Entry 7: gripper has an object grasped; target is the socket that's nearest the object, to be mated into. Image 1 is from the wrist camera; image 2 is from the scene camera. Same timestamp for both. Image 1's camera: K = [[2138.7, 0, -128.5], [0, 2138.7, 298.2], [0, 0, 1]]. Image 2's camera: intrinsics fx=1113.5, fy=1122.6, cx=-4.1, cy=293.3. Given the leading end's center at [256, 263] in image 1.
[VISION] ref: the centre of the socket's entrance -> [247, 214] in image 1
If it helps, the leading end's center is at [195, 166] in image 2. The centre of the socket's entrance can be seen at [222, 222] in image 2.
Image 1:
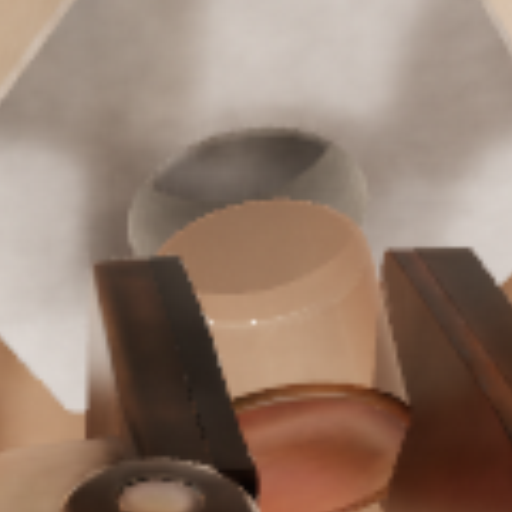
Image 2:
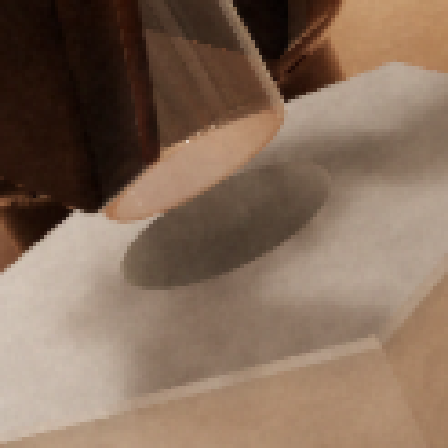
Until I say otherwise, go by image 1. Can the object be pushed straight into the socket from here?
Not yet. Swing the object's back end 7 degrees toward the viewer, pivoting on its leading end. Then push it straight in.
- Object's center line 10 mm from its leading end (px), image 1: [274, 363]
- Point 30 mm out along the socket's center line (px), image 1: [302, 499]
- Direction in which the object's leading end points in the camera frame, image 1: [-0.04, -0.80, 0.59]
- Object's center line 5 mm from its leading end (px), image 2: [166, 117]
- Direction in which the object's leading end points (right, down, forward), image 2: [0.55, 0.80, 0.25]
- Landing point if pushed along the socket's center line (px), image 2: [222, 222]
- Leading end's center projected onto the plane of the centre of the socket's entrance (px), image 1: [246, 214]
